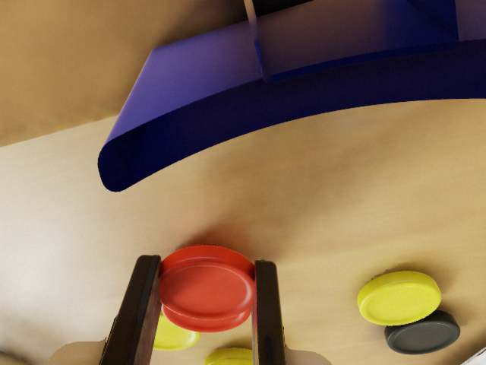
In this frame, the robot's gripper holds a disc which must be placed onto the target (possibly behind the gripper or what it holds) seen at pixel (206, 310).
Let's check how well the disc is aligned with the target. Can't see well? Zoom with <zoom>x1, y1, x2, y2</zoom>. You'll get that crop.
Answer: <zoom>90, 145, 310, 365</zoom>
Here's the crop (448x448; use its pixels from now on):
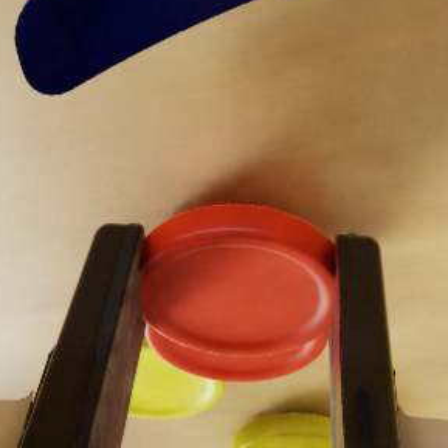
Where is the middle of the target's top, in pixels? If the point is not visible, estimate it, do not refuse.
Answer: (236,337)
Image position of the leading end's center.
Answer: (240,269)
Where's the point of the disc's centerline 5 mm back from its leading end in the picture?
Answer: (238,297)
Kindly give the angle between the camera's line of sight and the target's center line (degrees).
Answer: 59
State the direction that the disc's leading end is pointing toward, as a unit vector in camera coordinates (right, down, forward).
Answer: [0.00, -0.64, 0.77]
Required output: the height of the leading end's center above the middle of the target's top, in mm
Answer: 0.3
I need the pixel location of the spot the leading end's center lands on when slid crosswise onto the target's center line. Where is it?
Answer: (236,338)
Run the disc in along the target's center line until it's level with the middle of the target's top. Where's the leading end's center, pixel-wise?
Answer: (240,268)
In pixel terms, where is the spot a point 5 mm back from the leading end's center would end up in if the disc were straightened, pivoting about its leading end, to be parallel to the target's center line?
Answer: (238,297)
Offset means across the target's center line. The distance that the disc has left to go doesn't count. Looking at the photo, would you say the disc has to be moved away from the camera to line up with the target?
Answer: Yes
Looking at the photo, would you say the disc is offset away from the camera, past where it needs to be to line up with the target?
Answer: No
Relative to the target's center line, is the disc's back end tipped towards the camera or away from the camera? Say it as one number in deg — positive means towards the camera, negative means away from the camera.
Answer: 0
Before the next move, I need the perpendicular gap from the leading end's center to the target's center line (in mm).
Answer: 19.4
